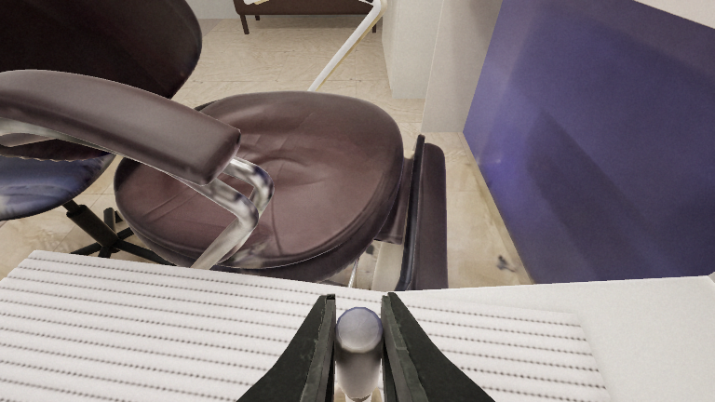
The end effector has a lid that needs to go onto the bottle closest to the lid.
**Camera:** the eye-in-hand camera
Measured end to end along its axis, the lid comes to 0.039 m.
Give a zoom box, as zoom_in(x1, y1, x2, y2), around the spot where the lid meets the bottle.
zoom_in(290, 282, 410, 402)
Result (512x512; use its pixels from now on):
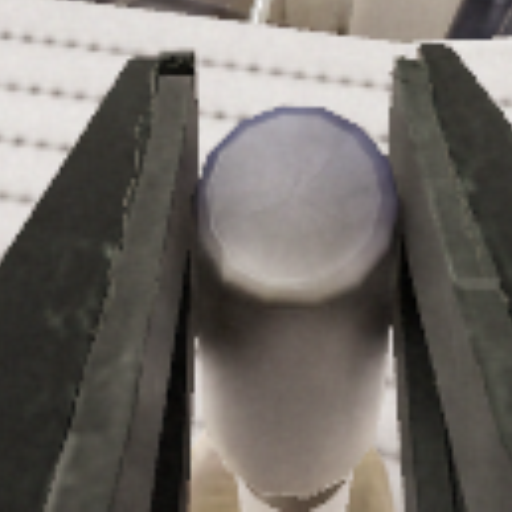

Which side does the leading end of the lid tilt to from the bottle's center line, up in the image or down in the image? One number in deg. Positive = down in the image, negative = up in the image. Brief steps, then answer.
Leading end at (292, 396)
30 mm back along its center line: (295, 249)
If it were straight, that would be at (290, 283)
The difference has a component of 35.2 px up in the image
At about 15.24 px/mm, that's 35.2 / 15.24 = 2.3 mm
Its top leans asin(2.3 / 30) = 4° that way, so its leading end points down in the image
Answer: 4
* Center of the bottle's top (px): (294, 437)
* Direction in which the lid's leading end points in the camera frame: [-0.01, 0.75, 0.66]

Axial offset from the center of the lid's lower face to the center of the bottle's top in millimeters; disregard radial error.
Can't tell exactly from nearly end-on: probably 11 to 26 mm. A look from the side would settle it.
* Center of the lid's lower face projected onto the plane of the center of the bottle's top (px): (292, 435)
